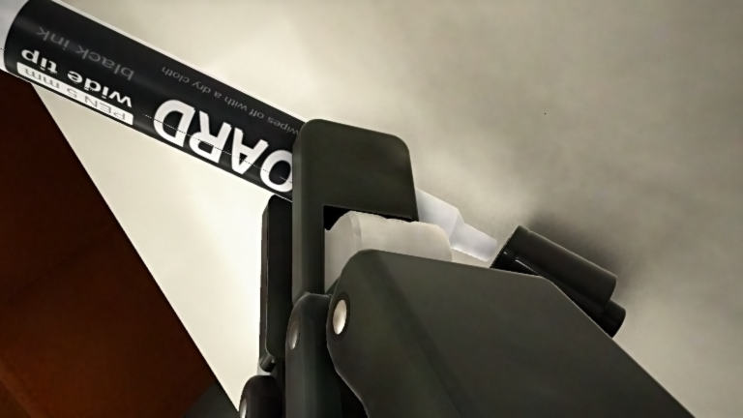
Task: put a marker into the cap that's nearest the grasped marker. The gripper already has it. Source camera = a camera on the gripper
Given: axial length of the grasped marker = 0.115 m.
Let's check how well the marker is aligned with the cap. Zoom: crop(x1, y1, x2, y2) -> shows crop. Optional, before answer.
crop(420, 200, 520, 300)
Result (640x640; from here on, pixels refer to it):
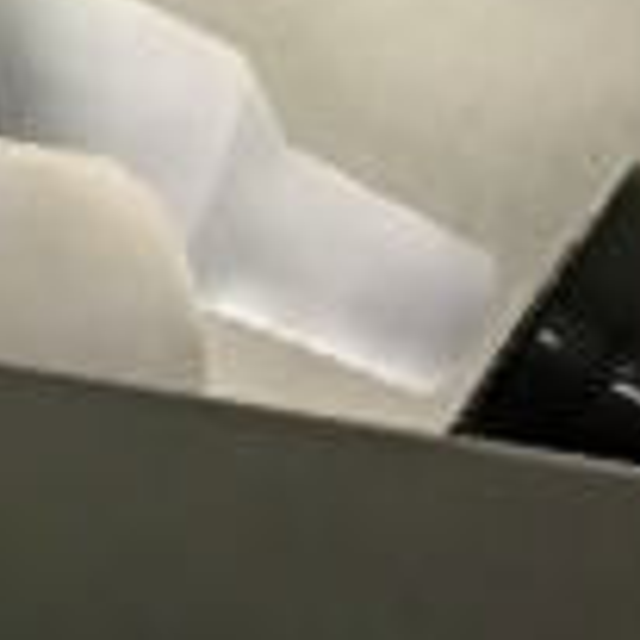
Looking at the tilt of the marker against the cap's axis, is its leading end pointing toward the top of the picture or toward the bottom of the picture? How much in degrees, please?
Up, 7.0°
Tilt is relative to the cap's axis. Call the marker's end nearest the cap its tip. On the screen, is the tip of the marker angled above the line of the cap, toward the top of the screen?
Yes
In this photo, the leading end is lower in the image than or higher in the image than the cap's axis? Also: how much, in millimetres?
Lower, 0.3 mm
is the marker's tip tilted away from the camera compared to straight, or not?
yes
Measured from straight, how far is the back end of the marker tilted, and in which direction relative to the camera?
19.6°, toward the camera
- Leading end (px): (480, 335)
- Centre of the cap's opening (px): (510, 342)
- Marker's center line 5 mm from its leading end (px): (351, 275)
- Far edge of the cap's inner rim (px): (507, 341)
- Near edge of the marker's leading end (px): (505, 347)
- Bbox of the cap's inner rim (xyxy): [422, 207, 598, 477]
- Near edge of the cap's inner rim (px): (513, 344)
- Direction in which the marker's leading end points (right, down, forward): [0.90, 0.42, 0.15]
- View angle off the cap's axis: 88.8°
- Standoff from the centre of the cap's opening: 1.0 mm
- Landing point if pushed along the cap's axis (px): (504, 350)
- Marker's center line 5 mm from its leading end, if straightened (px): (354, 255)
